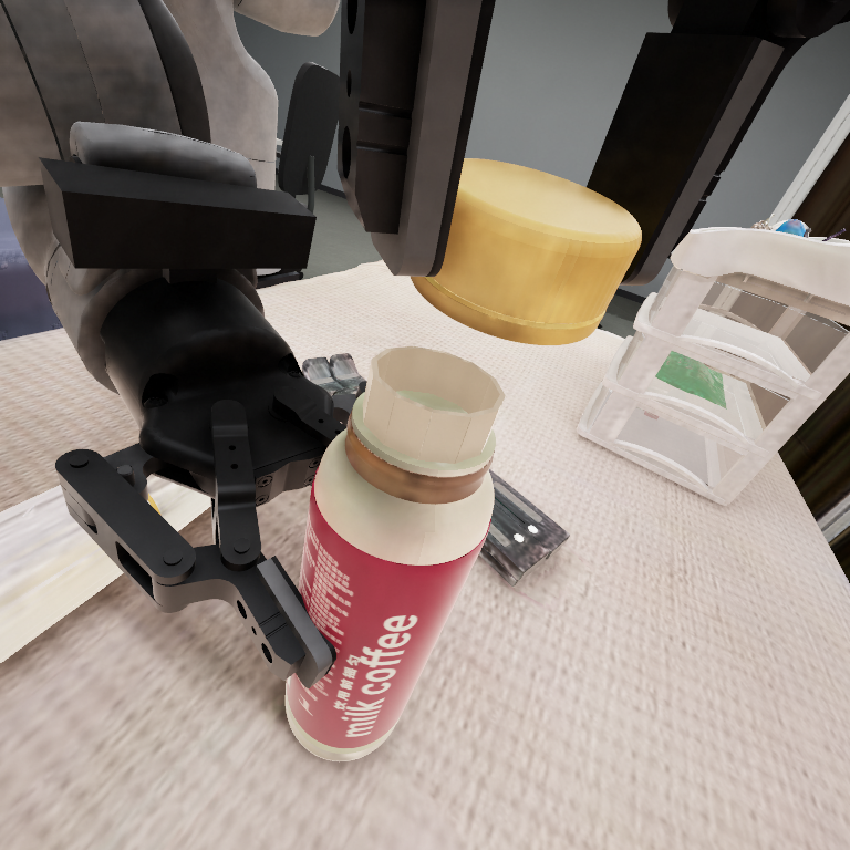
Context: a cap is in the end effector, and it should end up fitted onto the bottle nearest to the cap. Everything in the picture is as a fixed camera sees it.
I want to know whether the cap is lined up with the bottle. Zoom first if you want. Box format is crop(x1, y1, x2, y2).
crop(310, 150, 770, 610)
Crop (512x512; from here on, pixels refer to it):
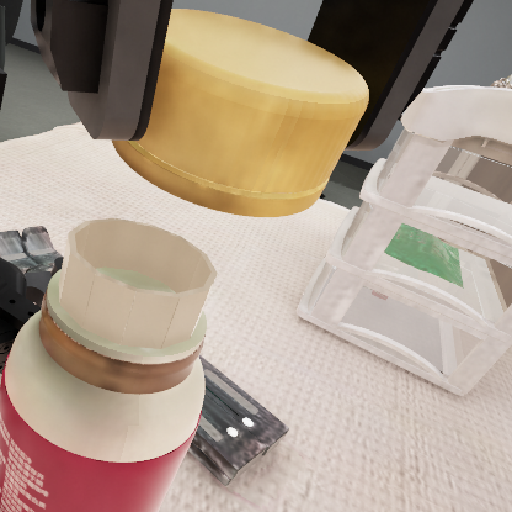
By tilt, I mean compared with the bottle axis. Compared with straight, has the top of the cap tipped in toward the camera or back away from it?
It has tipped 11 degrees in toward the camera.
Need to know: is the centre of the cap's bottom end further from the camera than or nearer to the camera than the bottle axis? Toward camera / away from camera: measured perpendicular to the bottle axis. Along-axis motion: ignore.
nearer
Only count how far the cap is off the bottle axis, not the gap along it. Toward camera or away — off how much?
3.1 mm toward the camera.
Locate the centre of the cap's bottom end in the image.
(216, 154)
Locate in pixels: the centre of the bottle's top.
(144, 252)
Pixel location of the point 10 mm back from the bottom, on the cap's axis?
(235, 99)
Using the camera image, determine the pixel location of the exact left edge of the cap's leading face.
(113, 122)
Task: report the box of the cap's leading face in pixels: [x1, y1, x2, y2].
[110, 105, 320, 218]
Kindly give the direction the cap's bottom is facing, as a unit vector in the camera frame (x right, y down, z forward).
[-0.20, 0.69, 0.69]
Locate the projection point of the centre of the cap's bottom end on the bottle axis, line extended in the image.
(178, 138)
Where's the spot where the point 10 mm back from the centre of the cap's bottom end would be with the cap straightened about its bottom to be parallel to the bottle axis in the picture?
(236, 97)
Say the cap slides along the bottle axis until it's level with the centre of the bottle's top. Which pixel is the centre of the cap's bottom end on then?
(175, 269)
